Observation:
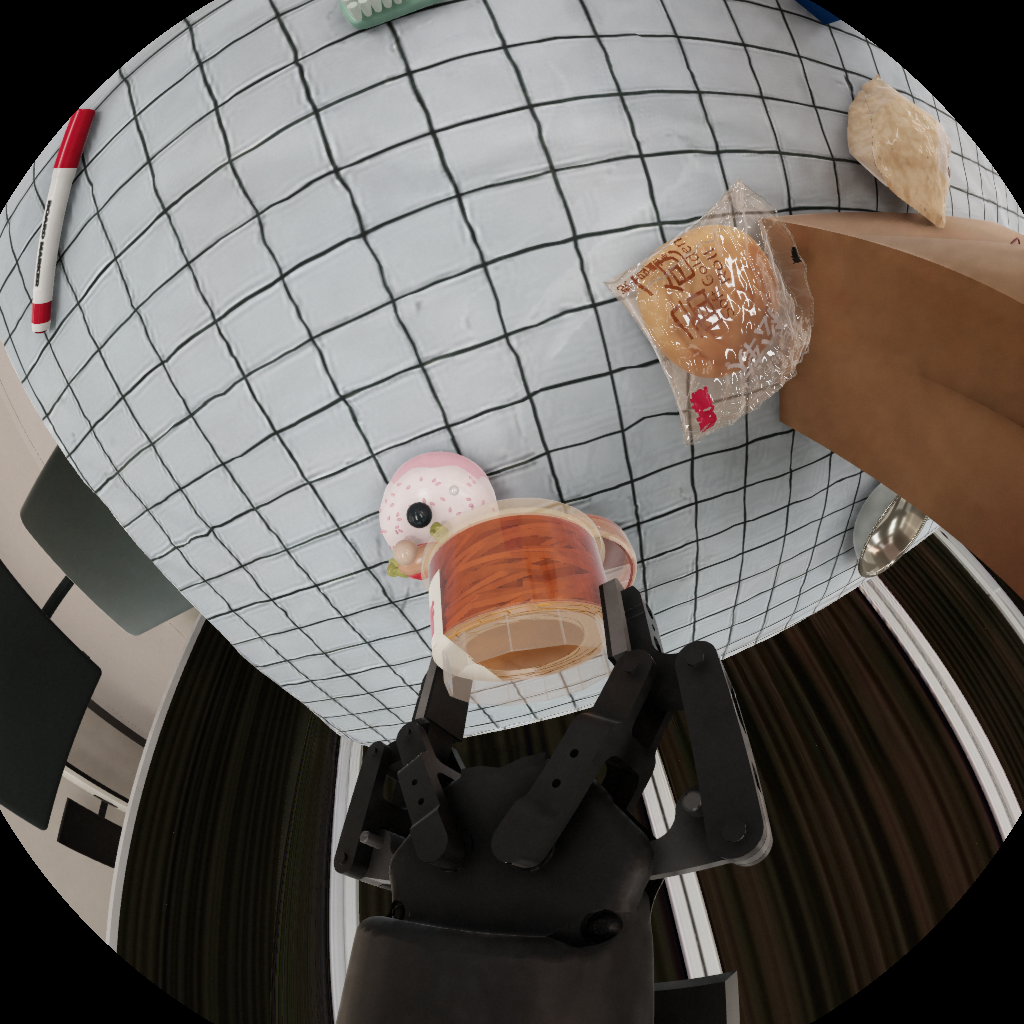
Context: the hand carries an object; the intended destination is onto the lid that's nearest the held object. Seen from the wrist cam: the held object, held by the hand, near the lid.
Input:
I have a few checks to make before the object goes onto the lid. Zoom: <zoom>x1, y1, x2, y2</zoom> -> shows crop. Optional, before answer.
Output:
<zoom>270, 310, 740, 780</zoom>
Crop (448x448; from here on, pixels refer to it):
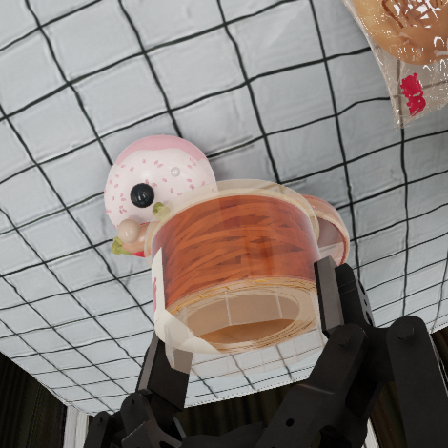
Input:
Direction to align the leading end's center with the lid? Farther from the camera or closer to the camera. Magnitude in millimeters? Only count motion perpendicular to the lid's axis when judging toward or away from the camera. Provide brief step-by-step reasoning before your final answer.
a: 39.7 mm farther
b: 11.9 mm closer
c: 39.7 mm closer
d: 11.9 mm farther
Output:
Leading end at (231,238), lid at (289,262)
Gap along the axis ≈ 10.7 mm
Pushed straight on, it lands at (228,224)
Its miss has a component of 52.4 px closer to the camera
Scale that way ≈ 1.32 px/mm
Offset = 52.4 / 1.32 = 39.7 mm
Final answer: a
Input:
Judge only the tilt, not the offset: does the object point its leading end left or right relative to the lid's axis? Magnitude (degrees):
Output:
Right, 2°
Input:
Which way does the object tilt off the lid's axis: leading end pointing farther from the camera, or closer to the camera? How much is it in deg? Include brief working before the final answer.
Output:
If it were straight, the object would be seen about 43° from end-on
It's seen about 54° from end-on
Its rear end leans 54 - 43 = 11° farther from the camera, so its leading end points closer to the camera
Final answer: Closer, 11°
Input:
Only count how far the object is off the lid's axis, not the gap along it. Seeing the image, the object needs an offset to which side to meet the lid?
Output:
The right
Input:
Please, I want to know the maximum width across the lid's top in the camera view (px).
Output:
129 px
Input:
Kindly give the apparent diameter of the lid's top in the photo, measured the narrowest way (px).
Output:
85 px
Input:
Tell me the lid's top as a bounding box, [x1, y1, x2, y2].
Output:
[225, 211, 349, 302]
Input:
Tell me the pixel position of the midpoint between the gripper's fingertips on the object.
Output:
(246,305)
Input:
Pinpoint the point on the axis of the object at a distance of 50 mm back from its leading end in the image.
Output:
(247,333)
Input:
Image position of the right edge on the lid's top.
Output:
(350,244)
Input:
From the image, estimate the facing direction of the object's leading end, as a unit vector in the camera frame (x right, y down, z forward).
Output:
[-0.13, -0.73, 0.67]
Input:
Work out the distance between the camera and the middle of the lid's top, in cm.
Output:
22.5 cm
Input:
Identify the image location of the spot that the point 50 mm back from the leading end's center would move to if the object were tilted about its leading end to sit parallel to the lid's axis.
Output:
(246,322)
